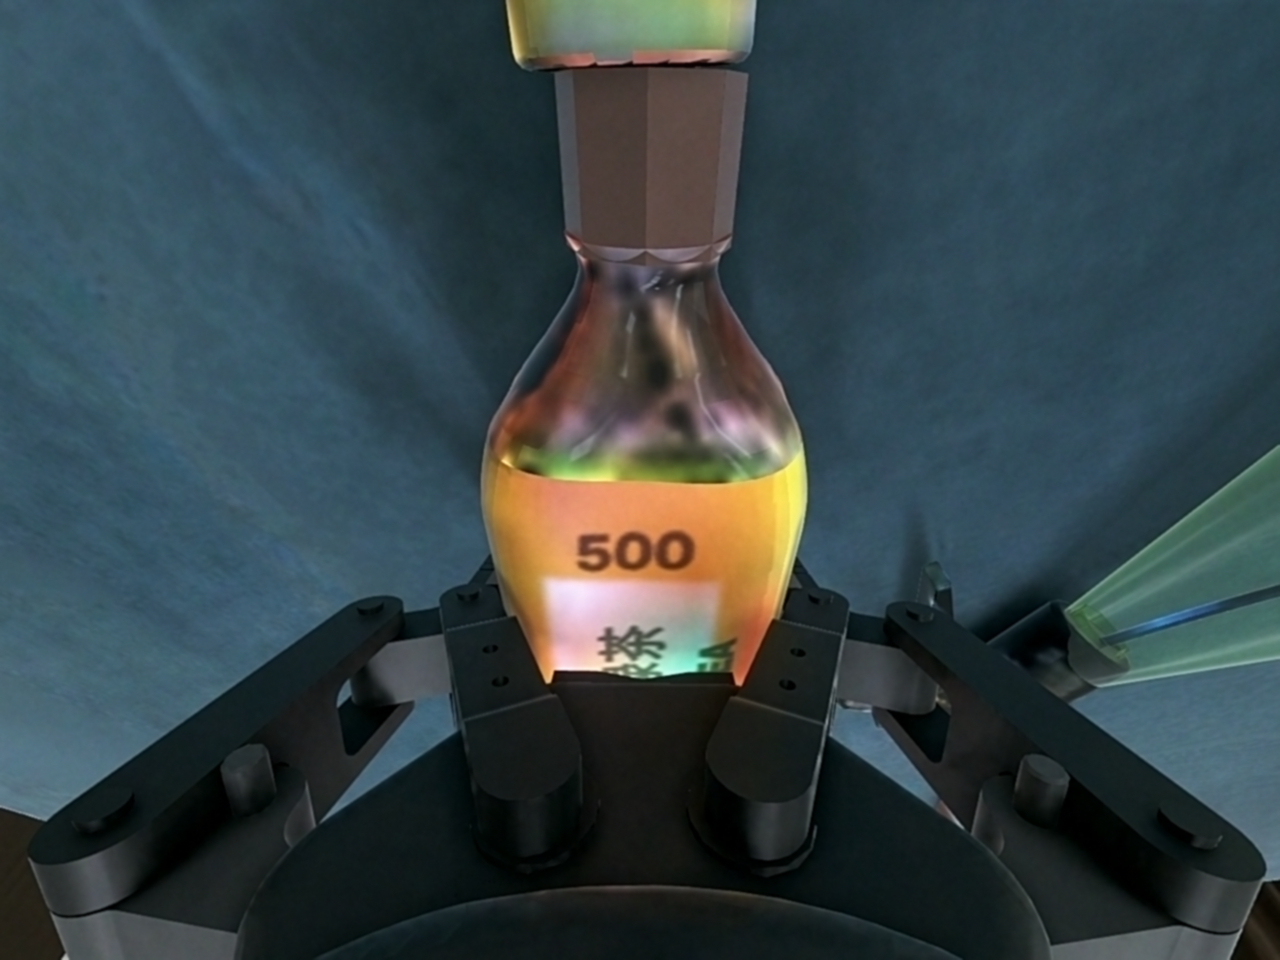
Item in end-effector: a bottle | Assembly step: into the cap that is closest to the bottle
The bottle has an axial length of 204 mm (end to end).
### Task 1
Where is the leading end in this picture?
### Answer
(650,72)
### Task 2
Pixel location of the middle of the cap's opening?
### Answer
(633,67)
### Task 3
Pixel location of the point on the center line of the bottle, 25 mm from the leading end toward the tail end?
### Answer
(648,258)
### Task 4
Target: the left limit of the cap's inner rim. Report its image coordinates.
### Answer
(531,70)
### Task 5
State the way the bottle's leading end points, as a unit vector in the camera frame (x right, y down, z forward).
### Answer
[0.01, -0.81, -0.59]
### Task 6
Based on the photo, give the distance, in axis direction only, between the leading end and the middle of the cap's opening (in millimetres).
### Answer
0.7
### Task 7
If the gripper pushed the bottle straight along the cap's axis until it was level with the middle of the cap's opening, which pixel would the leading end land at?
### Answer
(650,66)
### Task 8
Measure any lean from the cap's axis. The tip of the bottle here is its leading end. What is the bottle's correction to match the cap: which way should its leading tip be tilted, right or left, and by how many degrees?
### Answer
Left, 2 degrees
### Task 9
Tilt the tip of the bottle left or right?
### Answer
Left
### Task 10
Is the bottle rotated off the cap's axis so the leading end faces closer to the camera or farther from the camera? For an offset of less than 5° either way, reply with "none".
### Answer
none
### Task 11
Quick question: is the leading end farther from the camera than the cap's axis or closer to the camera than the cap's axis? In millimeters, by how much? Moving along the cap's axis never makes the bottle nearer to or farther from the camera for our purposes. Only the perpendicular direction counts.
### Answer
Unclear from this view: probably between 4.0 mm closer and 12.0 mm farther. I'd look again from closer, or from another side.
